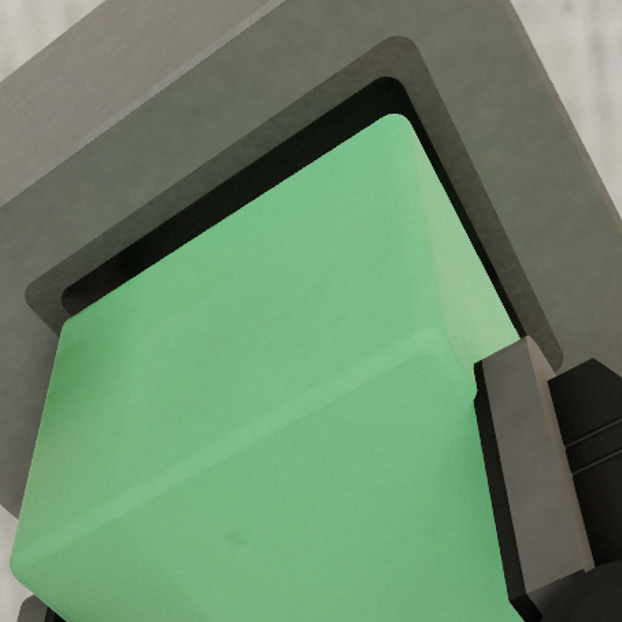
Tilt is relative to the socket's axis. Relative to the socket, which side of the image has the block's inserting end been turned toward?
Right
